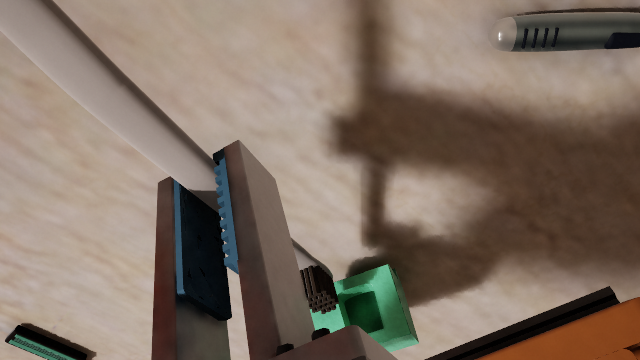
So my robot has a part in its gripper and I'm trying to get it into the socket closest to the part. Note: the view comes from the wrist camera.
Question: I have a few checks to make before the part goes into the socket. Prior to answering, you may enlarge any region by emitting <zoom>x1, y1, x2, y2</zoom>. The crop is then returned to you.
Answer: <zoom>250, 180, 430, 360</zoom>
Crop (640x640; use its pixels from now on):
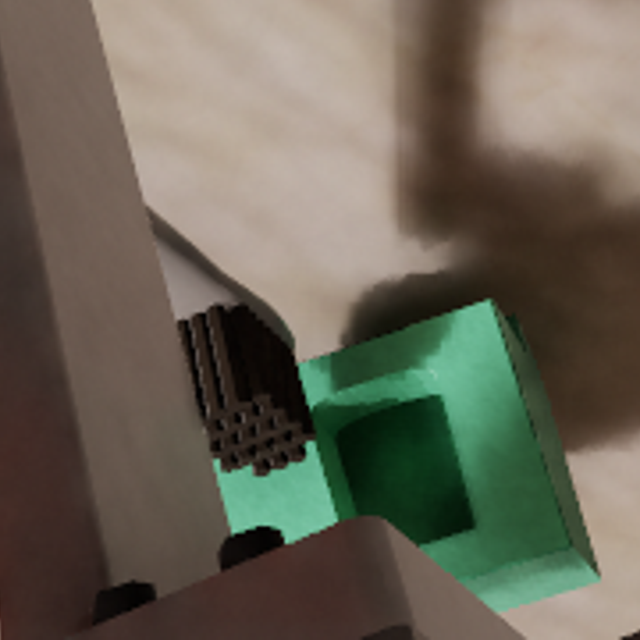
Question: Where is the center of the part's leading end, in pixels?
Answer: x=274, y=411
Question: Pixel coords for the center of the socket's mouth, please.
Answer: x=389, y=462
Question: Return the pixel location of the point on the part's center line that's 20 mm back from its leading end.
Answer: x=204, y=350
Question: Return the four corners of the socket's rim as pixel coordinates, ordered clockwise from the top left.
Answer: x=303, y=402, x=432, y=360, x=482, y=526, x=346, y=569
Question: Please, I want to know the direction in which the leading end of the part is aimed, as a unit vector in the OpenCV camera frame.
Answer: [0.42, 0.54, 0.73]
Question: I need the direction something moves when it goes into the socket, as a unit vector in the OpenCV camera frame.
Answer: [0.30, 0.44, 0.85]
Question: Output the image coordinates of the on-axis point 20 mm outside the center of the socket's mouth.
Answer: x=349, y=426
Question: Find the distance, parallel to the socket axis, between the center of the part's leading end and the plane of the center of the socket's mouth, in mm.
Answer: 6.6 mm
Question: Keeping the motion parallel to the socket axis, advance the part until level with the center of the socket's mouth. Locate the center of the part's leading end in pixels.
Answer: x=289, y=423
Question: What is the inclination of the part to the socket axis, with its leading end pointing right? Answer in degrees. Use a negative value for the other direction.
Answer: 7
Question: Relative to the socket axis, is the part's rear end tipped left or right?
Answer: left
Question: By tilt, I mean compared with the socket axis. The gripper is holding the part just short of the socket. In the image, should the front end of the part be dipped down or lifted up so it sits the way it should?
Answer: up
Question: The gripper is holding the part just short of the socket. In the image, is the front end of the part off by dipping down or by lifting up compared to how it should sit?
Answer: down
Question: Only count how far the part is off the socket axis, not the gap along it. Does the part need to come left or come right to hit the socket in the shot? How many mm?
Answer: Right, 12.9 mm
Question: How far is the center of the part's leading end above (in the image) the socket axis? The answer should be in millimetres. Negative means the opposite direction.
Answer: 5.7
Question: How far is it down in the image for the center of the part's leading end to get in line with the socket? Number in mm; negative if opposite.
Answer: 5.7
